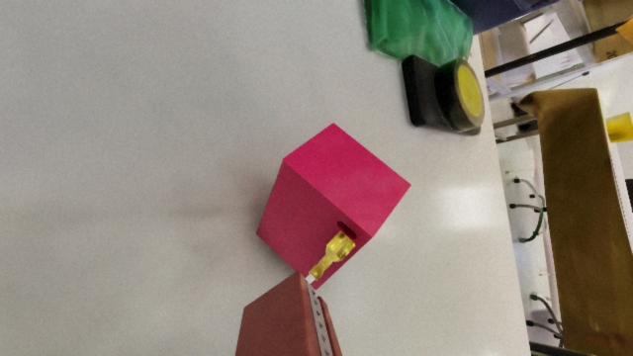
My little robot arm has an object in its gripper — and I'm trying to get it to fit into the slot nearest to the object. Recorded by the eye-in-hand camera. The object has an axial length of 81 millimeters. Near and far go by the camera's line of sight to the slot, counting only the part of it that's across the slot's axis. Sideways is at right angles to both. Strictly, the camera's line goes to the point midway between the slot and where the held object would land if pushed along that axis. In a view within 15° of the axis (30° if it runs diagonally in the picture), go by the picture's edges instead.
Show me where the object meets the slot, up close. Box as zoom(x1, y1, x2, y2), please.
zoom(300, 190, 410, 300)
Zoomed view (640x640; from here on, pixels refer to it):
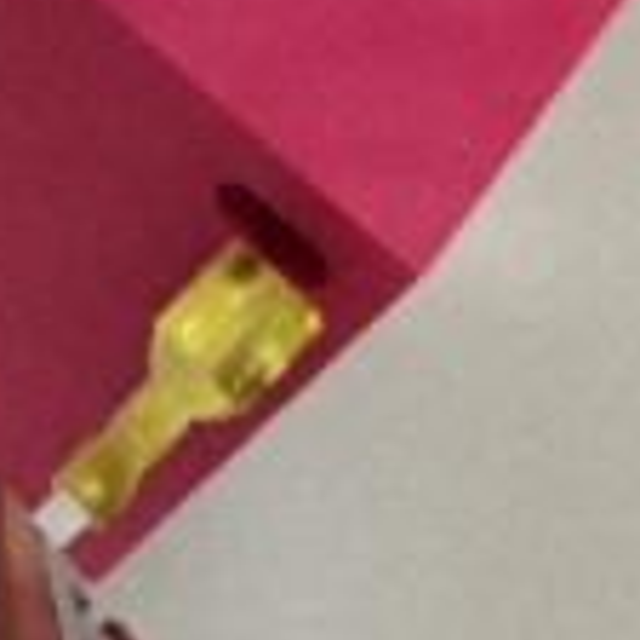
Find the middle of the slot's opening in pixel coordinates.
(271, 235)
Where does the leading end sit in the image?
(281, 276)
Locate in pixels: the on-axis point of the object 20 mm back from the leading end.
(63, 537)
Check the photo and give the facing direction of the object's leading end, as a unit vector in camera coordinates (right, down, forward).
[0.64, -0.60, 0.48]
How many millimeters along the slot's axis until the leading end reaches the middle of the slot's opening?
2 mm
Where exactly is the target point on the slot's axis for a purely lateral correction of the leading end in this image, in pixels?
(256, 252)
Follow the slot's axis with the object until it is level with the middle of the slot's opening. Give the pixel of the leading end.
(296, 257)
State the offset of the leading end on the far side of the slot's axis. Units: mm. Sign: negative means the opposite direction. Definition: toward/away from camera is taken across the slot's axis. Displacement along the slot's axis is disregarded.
0
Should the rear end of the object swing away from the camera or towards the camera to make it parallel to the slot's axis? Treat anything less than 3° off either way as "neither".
towards
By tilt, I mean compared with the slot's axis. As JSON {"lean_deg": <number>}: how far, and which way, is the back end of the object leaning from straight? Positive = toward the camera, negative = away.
{"lean_deg": -10}
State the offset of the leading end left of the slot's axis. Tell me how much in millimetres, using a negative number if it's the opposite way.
-2
